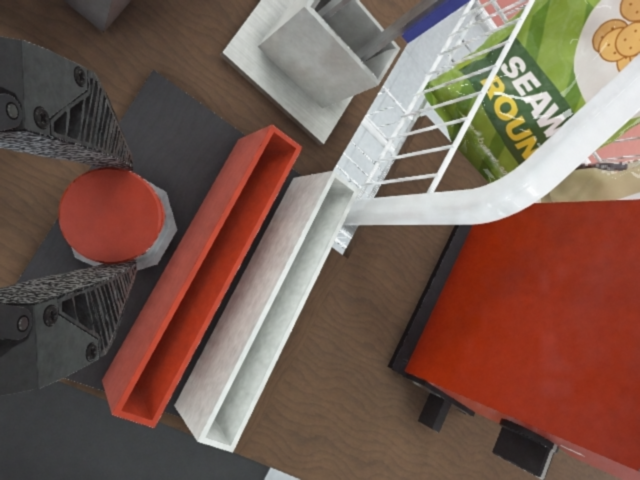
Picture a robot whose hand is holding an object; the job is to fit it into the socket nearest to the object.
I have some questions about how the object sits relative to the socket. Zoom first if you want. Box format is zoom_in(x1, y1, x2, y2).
zoom_in(30, 120, 210, 300)
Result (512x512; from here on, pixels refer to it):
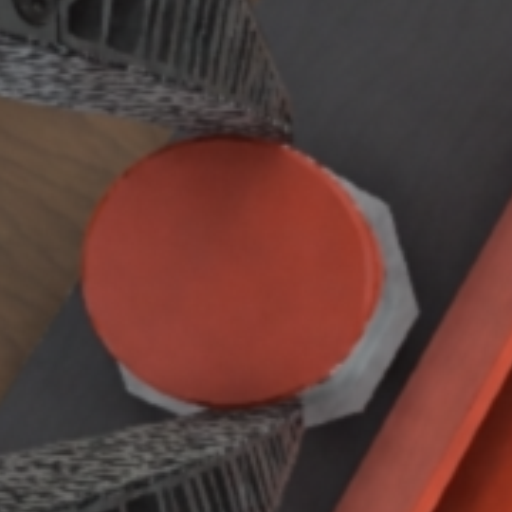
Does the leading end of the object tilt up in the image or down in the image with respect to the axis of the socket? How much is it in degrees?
Up, 1°
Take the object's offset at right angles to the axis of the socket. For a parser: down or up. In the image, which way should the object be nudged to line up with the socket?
down
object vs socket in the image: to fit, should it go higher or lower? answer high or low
low
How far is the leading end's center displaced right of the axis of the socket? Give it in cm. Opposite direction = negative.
-0.04
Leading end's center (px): x=285, y=271
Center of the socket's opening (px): x=265, y=293
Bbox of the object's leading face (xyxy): [184, 176, 384, 365]
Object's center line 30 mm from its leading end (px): x=236, y=272
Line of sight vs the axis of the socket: 7°
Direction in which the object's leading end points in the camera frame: [-0.17, -0.06, 0.98]
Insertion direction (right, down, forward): [-0.51, -0.04, 0.86]
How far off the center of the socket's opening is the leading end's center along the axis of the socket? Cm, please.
Hard to tell from nearly end-on: roughly 1.90 to 4.60 cm. A side view would help.
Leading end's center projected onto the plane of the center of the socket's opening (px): x=262, y=273
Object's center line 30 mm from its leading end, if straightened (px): x=314, y=269
